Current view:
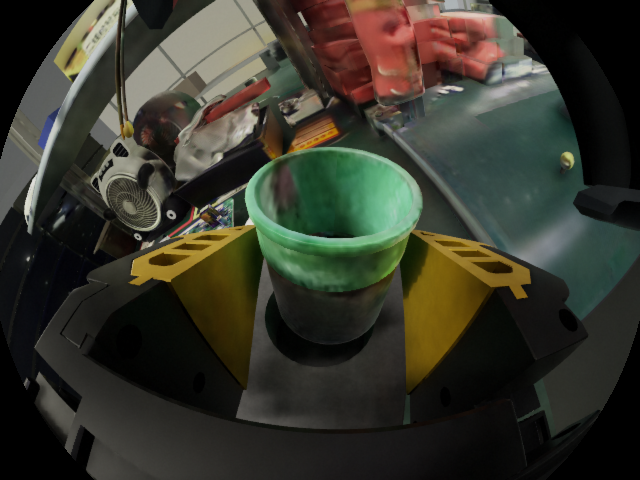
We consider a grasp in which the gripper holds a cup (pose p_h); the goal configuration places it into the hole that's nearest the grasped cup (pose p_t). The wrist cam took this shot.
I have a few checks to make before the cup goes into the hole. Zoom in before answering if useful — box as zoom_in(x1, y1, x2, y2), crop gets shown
zoom_in(170, 90, 480, 400)
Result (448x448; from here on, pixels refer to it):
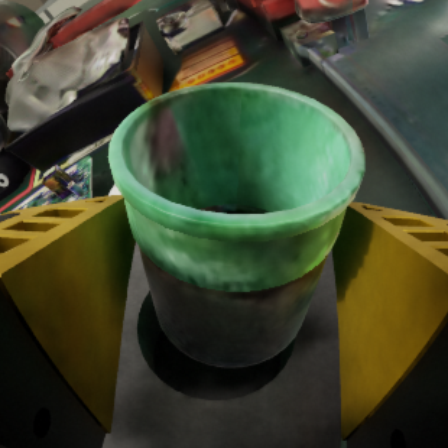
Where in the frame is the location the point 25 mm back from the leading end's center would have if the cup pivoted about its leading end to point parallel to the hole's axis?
(233, 258)
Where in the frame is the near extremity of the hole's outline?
(213, 400)
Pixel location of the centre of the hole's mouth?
(216, 322)
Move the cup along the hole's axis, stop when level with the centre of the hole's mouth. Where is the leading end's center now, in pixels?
(230, 298)
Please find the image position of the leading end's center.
(230, 297)
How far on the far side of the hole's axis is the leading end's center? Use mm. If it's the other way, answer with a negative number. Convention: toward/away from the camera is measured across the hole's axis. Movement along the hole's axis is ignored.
+10
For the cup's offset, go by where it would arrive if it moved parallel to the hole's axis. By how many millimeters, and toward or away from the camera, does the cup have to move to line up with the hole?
10 mm toward the camera.
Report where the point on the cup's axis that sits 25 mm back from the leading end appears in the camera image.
(232, 257)
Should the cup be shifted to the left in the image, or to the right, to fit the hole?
It should be shifted to the left.
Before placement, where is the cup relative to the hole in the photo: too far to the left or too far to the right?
It's too far to the right.
